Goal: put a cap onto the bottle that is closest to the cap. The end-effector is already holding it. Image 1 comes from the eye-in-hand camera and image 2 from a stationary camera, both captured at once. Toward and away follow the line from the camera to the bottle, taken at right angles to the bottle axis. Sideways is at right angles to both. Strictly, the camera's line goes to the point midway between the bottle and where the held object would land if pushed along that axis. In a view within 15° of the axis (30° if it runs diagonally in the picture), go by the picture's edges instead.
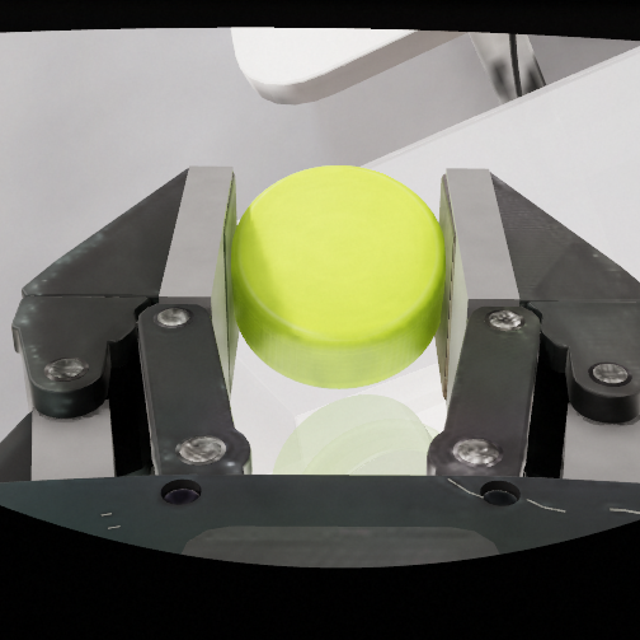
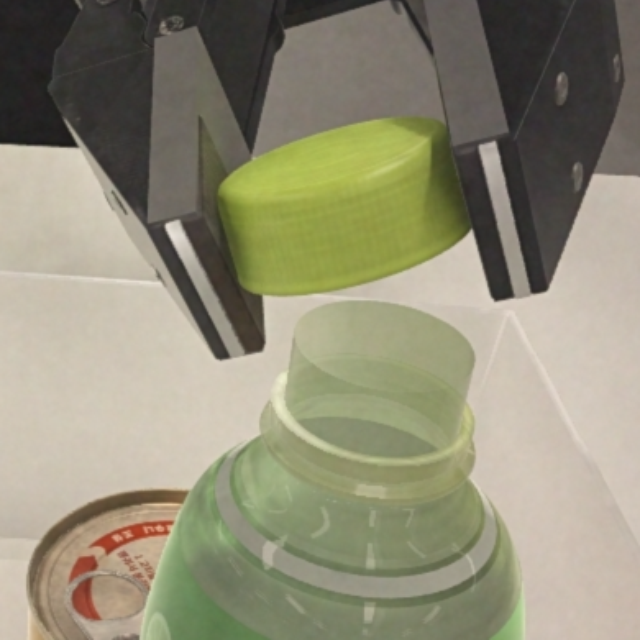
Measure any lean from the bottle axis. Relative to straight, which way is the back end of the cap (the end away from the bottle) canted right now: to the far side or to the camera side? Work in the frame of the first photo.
Camera side
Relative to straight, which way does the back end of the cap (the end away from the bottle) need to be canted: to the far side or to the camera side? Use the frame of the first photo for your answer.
Far side
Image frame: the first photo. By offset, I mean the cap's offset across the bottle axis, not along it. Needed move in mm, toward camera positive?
9 mm
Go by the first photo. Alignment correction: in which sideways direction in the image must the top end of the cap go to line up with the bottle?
Left
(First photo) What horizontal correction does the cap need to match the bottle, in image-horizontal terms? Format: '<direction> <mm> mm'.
left 13 mm
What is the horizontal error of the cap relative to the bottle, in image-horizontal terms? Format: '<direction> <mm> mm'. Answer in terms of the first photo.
right 13 mm
